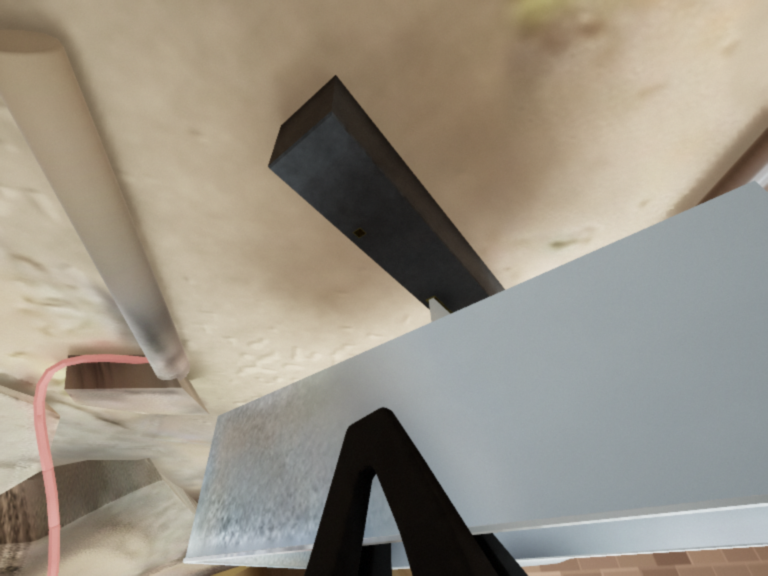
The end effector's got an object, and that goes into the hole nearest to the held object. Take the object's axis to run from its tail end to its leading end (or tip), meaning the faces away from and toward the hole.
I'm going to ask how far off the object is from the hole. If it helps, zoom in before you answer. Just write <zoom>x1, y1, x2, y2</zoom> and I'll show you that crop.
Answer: <zoom>280, 290, 550, 560</zoom>
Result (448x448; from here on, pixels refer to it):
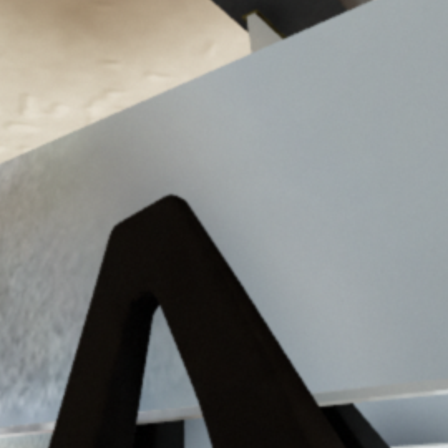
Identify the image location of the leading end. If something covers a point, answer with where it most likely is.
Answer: (272, 34)
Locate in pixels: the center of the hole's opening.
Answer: (274, 36)
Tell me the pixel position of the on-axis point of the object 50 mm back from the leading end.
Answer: (302, 205)
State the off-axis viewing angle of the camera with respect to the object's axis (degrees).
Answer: 54.2°
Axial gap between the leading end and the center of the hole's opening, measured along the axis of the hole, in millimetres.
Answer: 2.3 mm
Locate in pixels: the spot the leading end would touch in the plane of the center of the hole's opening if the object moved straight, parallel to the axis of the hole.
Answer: (271, 28)
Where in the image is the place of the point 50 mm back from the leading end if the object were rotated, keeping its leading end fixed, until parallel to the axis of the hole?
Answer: (305, 204)
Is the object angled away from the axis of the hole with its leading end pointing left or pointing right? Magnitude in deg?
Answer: Right, 1.0°
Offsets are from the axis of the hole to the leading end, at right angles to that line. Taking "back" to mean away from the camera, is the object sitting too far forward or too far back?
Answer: too far forward
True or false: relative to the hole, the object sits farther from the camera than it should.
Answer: False
